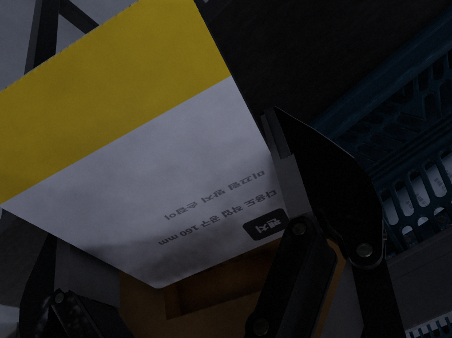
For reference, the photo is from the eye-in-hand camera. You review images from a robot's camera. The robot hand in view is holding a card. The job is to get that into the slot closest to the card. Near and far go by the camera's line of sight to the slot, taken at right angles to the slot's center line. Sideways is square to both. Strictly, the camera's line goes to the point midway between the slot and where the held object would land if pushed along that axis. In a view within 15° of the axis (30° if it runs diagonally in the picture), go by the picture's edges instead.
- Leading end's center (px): [219, 230]
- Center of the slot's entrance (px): [231, 267]
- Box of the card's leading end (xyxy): [149, 171, 306, 289]
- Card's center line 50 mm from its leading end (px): [160, 170]
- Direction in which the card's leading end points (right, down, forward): [0.43, 0.43, 0.80]
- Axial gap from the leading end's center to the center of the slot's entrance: 22.9 mm
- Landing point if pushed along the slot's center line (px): [231, 253]
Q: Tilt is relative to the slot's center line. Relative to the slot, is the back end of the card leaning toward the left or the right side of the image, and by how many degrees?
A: Toward the left side, 10.8 degrees
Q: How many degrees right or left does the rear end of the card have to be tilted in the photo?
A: 10.8° right.
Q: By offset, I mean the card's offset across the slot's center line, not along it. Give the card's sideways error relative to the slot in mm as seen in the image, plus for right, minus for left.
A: +3.1 mm
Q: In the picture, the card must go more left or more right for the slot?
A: More left
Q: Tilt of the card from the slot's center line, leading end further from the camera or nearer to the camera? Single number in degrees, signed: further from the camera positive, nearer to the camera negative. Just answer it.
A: 1.2
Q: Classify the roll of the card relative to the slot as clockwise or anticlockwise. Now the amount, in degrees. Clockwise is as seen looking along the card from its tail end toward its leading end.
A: Clockwise, 0.2°
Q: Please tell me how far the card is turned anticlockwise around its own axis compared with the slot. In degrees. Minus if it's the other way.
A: -0.2
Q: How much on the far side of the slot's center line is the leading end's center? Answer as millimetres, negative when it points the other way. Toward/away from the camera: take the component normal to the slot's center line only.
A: 7.0
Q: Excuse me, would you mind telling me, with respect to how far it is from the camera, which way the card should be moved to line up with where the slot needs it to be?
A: Nearer the camera
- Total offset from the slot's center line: 7.7 mm
